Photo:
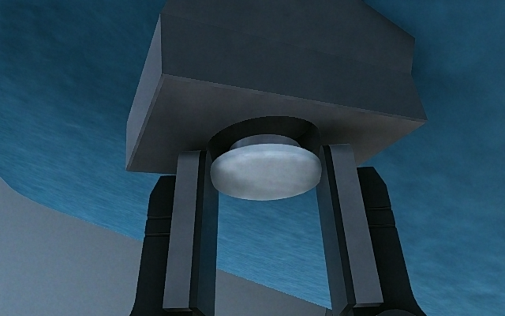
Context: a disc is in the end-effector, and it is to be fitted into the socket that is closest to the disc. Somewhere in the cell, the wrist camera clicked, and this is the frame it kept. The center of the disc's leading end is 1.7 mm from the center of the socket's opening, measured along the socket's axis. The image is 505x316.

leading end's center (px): x=264, y=152
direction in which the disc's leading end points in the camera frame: [-0.03, -0.90, 0.44]
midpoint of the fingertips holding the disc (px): x=266, y=187
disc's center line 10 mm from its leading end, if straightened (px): x=270, y=187
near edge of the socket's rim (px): x=259, y=117
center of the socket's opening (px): x=263, y=146
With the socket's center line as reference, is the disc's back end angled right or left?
left
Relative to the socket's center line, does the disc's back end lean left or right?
left
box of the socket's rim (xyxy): [206, 115, 320, 170]
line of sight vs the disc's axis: 63 degrees
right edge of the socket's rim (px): x=320, y=138
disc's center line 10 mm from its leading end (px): x=266, y=187
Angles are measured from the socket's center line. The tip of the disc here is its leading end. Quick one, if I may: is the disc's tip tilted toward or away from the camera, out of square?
Away
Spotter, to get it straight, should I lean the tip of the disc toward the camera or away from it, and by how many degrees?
Toward the camera, 2°
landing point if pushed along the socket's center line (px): x=264, y=146
